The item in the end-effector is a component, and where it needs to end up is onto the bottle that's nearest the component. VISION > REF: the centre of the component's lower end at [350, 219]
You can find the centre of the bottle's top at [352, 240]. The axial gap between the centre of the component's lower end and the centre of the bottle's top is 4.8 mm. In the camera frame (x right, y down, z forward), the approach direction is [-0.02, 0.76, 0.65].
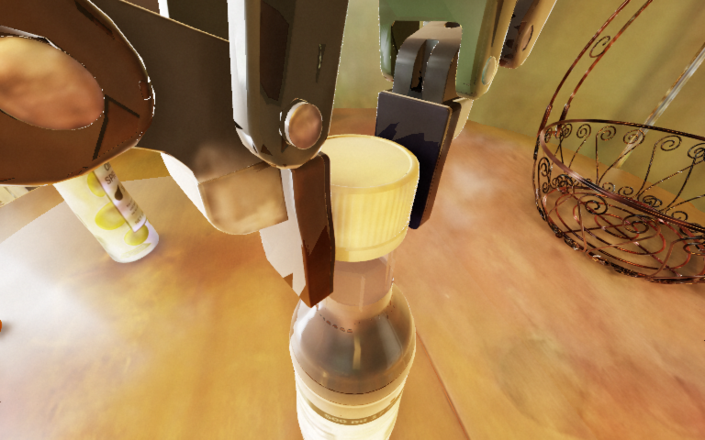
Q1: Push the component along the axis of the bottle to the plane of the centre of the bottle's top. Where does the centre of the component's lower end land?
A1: [350, 231]

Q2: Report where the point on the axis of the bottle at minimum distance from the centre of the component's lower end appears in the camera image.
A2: [352, 228]

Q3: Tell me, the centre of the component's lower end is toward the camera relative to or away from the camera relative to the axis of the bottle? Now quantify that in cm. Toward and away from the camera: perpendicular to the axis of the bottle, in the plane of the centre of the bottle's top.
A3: 0.4 cm away

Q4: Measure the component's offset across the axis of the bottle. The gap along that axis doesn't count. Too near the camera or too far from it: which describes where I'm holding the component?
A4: Too far from it.

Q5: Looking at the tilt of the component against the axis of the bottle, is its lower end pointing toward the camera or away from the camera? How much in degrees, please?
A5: 2° toward

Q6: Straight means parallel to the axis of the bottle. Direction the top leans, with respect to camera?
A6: Away from the camera.

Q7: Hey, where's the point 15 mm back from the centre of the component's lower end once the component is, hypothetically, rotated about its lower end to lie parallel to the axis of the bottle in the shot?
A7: [351, 175]

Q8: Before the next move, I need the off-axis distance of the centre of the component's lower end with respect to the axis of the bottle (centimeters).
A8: 0.4
